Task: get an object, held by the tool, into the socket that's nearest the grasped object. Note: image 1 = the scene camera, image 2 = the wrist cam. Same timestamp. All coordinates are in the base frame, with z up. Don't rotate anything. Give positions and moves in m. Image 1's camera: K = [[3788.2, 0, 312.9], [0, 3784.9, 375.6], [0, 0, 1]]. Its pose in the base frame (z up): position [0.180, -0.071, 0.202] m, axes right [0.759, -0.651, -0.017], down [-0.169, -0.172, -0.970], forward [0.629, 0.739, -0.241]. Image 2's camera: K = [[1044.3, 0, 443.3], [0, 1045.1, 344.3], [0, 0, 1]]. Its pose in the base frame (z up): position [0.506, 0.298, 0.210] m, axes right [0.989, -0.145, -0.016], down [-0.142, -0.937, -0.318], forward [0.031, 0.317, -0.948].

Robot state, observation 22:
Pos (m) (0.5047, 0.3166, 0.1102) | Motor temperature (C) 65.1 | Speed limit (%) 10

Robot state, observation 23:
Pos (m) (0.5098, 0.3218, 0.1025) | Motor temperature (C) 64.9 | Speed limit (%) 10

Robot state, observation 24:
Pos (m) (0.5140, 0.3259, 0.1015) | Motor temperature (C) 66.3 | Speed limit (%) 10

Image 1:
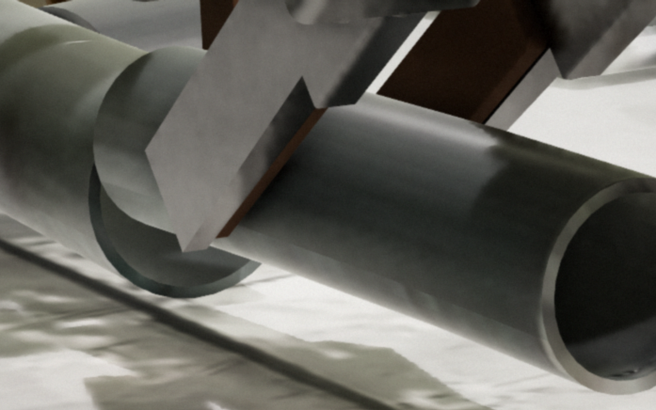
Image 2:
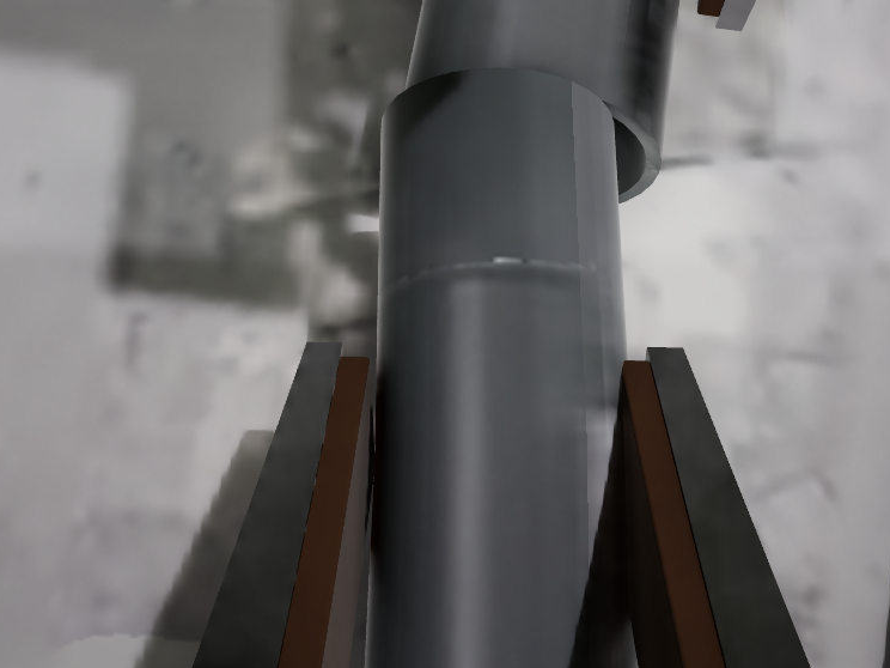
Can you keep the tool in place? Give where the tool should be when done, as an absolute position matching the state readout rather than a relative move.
(0.5140, 0.3259, 0.1015)
